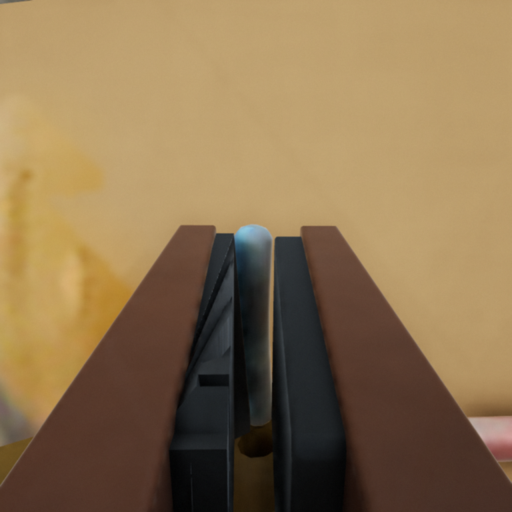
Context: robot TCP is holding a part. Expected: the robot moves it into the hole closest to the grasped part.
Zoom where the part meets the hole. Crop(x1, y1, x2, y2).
crop(100, 202, 410, 512)
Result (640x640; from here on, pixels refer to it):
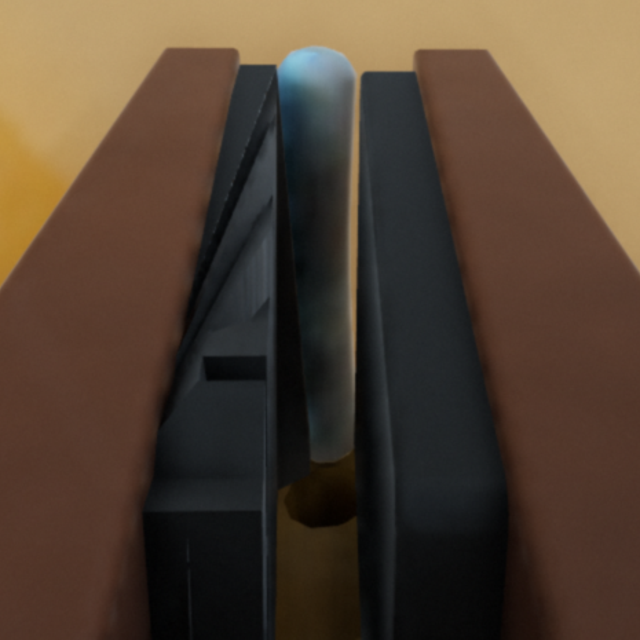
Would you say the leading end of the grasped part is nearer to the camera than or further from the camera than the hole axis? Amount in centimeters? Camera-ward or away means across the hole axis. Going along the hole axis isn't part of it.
0.28 cm further
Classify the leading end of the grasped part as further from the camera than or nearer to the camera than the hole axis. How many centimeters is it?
0.28 cm further
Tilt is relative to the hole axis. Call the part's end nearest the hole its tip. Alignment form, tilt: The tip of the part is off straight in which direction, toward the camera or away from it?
The tip is off straight by 2° away from the camera.
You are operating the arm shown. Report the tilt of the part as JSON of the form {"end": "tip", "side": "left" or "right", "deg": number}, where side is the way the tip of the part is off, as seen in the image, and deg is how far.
{"end": "tip", "side": "left", "deg": 6}
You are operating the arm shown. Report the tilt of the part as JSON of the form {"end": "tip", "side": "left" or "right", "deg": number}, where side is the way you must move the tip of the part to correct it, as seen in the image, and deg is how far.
{"end": "tip", "side": "right", "deg": 6}
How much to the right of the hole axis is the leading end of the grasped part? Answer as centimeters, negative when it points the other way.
0.04
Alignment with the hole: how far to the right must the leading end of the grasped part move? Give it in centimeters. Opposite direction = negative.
-0.04
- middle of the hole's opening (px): (328, 496)
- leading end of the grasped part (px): (326, 449)
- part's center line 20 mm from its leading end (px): (319, 203)
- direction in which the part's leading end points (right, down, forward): [0.02, 0.90, 0.44]
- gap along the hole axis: 0.15 cm
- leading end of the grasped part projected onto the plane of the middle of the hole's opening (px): (328, 466)
